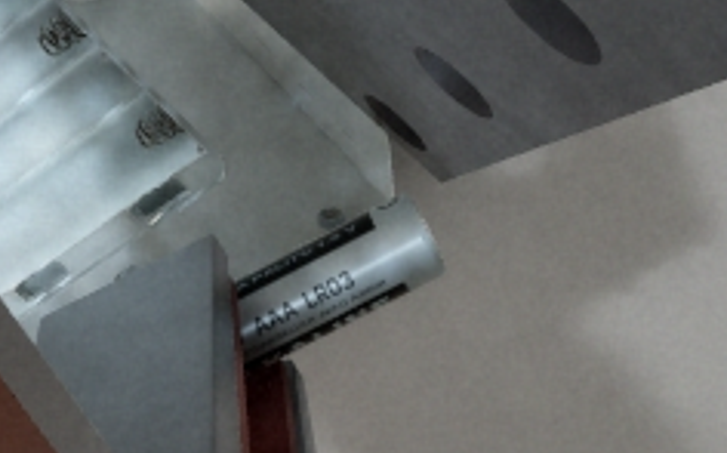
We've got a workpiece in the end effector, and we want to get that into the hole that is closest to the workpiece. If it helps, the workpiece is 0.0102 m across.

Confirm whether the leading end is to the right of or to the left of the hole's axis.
right
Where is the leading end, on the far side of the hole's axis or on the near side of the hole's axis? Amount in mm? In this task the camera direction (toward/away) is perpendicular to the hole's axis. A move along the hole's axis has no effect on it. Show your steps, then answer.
Leading end at [429, 230], hole at [453, 83]
Gap along the axis ≈ 12.3 mm
Pushed straight in, it lands at [503, 147]
Its miss has a component of 14.6 px to the far side
Scale that way ≈ 2.09 px/mm
Offset = 14.6 / 2.09 = 7.0 mm
Final answer: 7.0 mm to the far side
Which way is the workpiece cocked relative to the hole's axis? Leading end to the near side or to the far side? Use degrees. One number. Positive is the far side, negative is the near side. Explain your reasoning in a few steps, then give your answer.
If it were straight, the workpiece would be seen about 82° from end-on
It's seen about 91° from end-on
Its tail end leans 91 - 82 = 9° to the far side, so its leading end points to the near side
Final answer: -9
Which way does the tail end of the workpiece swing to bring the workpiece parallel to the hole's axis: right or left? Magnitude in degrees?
21 degrees right
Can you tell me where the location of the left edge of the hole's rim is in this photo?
[414, 48]
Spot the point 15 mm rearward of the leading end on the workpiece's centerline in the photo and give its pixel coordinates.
[309, 292]
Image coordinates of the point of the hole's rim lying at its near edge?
[460, 72]
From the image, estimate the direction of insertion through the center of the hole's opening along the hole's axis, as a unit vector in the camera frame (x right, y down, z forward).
[0.67, -0.74, 0.04]
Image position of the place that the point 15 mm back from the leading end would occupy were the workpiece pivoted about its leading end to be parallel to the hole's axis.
[338, 331]
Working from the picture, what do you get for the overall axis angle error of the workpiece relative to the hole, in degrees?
23
